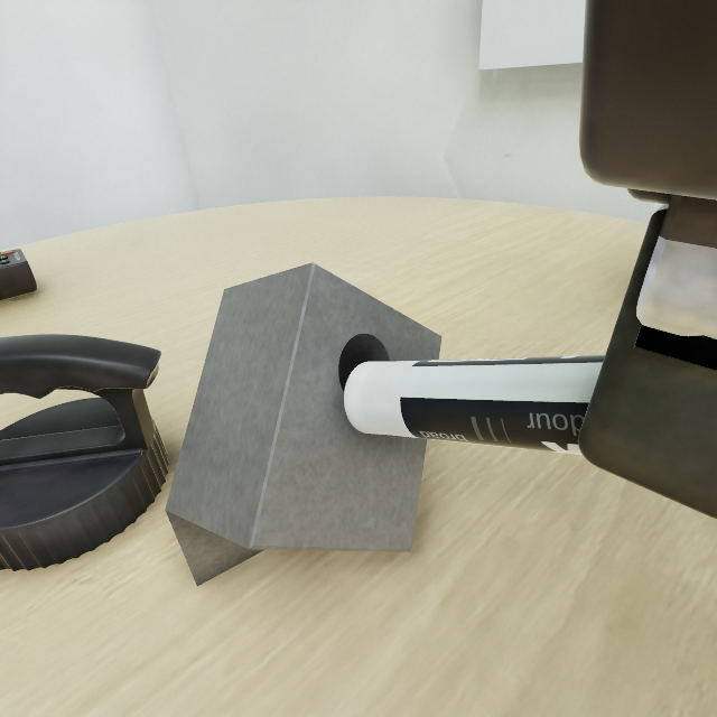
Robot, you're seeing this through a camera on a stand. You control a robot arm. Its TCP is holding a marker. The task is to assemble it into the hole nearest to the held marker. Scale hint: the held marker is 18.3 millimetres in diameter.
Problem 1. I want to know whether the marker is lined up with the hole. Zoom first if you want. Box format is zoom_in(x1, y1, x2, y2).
zoom_in(220, 190, 630, 600)
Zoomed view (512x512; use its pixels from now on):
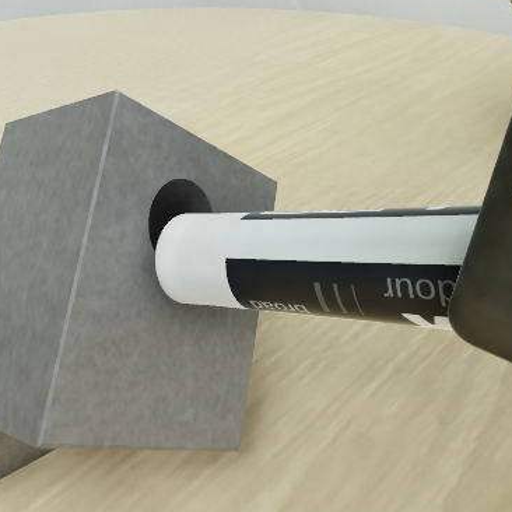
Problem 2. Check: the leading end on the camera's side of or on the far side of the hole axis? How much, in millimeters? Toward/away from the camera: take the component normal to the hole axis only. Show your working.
Leading end at (186, 258), hole at (183, 225)
Gap along the axis ≈ 1.1 mm
Pushed straight in, it lands at (182, 258)
Its miss has a component of 1.0 px towards the camera
Scale that way ≈ 3.38 px/mm
Offset = 1.0 / 3.38 = 0.3 mm
Answer: camera's side, 0.3 mm
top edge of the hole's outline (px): (182, 178)
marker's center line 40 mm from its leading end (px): (372, 264)
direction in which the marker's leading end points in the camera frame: [-0.70, 0.04, 0.71]
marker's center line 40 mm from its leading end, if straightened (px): (372, 262)
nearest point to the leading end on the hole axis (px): (187, 225)
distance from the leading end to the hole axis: 6.8 mm
